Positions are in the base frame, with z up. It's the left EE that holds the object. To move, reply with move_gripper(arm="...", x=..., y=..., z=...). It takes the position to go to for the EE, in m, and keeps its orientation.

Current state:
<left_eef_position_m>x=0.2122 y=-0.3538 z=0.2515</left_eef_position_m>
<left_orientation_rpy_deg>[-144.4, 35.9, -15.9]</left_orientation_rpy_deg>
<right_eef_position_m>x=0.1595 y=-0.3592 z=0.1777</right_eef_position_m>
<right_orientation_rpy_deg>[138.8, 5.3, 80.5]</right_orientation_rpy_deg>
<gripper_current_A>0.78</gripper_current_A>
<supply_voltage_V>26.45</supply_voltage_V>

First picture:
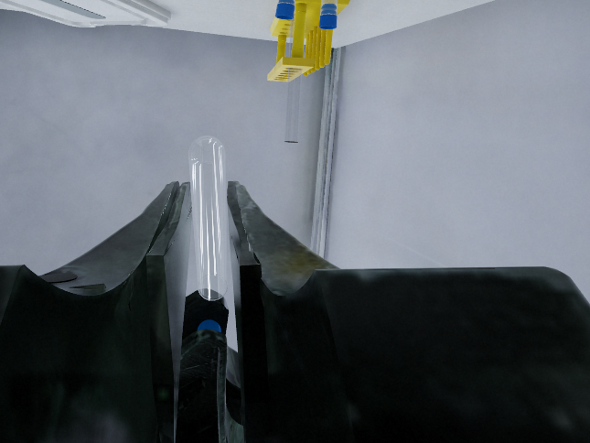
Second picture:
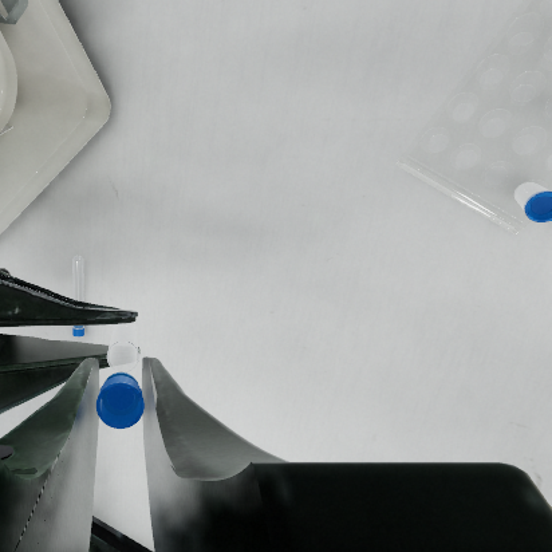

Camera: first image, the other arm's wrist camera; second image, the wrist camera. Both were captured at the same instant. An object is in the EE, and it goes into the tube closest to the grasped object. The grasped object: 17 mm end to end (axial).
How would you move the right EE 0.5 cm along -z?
move_gripper(arm="right", x=0.1595, y=-0.3592, z=0.1727)
